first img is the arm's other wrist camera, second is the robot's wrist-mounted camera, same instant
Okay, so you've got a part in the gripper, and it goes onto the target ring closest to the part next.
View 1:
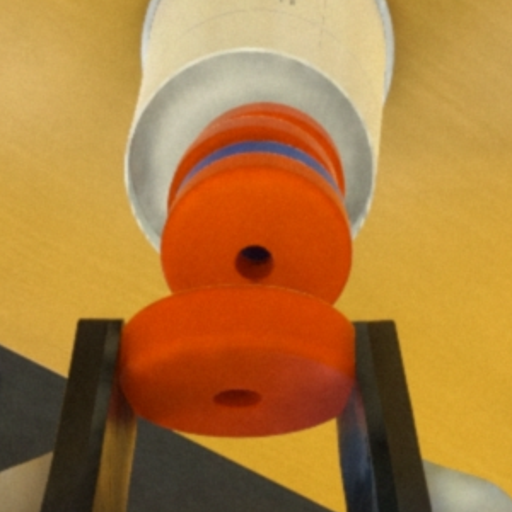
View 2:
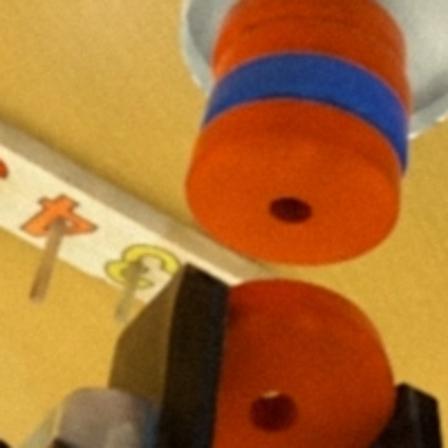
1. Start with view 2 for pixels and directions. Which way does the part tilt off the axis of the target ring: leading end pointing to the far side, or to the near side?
far side

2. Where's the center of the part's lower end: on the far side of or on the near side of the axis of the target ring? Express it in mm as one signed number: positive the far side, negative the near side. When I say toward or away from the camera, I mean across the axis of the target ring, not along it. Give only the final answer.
2.3

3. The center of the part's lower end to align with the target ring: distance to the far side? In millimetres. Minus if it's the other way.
-2.3

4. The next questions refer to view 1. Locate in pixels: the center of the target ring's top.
(254, 263)

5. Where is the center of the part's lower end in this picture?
(238, 343)

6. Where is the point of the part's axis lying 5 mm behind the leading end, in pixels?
(238, 371)

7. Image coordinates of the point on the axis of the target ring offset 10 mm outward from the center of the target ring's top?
(251, 290)

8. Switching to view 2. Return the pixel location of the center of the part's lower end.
(267, 372)

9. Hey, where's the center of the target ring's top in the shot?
(290, 211)

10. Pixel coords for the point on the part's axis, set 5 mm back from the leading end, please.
(270, 392)

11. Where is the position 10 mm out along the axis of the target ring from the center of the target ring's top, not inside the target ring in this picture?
(283, 260)

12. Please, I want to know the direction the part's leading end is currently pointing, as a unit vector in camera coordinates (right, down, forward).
[-0.10, -0.39, 0.91]

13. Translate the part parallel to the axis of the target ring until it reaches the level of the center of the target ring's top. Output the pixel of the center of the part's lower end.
(289, 219)

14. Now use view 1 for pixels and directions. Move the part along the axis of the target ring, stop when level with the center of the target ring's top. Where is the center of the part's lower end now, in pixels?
(248, 254)

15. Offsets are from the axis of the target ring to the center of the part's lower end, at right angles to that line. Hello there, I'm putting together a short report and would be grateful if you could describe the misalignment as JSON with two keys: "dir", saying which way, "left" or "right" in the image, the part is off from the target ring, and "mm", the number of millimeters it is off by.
{"dir": "left", "mm": 1.3}

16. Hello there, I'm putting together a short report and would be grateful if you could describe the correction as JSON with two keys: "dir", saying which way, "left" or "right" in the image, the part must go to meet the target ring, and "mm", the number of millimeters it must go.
{"dir": "right", "mm": 1.3}

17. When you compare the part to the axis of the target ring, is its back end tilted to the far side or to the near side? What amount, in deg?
27° to the far side

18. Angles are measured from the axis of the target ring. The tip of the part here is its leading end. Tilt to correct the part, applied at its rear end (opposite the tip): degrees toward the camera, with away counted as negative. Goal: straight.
27°
